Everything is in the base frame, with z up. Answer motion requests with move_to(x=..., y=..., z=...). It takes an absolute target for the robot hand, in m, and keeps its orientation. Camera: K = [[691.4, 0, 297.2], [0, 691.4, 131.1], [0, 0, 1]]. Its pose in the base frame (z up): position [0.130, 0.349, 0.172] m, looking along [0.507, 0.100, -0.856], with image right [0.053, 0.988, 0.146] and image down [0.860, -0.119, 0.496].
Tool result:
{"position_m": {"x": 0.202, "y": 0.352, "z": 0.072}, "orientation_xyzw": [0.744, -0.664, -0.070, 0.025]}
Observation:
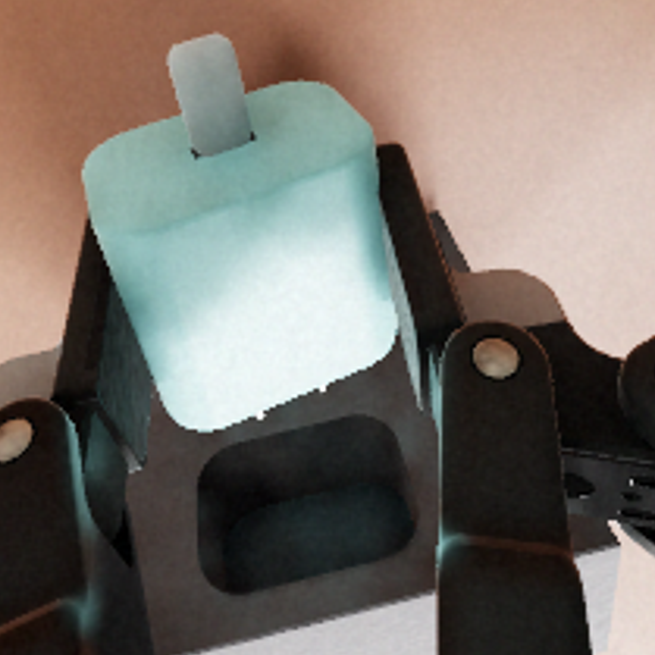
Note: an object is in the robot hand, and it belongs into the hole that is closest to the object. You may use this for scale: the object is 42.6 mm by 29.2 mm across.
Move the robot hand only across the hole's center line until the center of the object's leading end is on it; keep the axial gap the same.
move_to(x=0.202, y=0.349, z=0.073)
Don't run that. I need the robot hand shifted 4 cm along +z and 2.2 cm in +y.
move_to(x=0.202, y=0.374, z=0.112)
